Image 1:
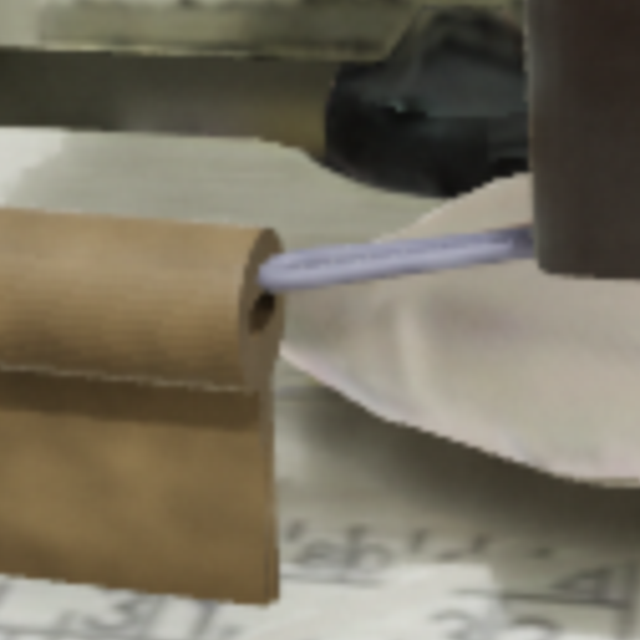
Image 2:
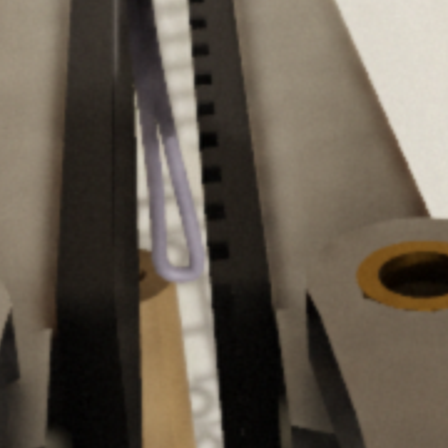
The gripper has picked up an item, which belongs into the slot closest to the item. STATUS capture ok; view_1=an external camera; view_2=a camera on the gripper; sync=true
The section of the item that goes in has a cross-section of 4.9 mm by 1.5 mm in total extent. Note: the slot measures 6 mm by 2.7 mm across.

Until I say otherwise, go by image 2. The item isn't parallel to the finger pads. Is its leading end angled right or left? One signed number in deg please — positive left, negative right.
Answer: -2
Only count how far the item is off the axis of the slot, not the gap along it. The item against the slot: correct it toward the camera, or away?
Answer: away
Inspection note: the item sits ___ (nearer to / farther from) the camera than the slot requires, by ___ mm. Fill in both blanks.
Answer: Nearer to, 6.0 mm
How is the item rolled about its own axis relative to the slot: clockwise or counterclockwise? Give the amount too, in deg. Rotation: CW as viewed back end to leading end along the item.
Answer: 0°
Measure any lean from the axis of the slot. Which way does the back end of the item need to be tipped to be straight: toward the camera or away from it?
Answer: The back end needs to be tipped away from the camera.
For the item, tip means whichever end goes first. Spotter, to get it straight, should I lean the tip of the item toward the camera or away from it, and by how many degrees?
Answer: Toward the camera, 11°
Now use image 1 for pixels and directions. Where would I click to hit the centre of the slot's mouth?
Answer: (263, 309)
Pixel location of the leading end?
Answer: (259, 274)
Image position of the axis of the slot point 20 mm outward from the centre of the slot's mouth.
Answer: (544, 334)
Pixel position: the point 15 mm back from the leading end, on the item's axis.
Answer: (478, 250)
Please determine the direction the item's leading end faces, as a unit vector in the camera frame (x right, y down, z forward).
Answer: [-0.95, 0.08, 0.30]
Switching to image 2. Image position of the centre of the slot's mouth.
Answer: (114, 277)
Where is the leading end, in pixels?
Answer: (182, 281)
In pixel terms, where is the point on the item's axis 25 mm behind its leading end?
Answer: (152, 56)
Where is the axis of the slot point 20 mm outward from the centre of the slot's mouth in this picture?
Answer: (87, 85)
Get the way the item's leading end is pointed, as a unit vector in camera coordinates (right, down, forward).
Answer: [0.13, 0.78, 0.61]
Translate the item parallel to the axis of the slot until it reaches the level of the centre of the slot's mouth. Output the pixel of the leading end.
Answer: (185, 300)
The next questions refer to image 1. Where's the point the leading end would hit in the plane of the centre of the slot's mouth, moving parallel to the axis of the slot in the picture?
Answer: (229, 271)
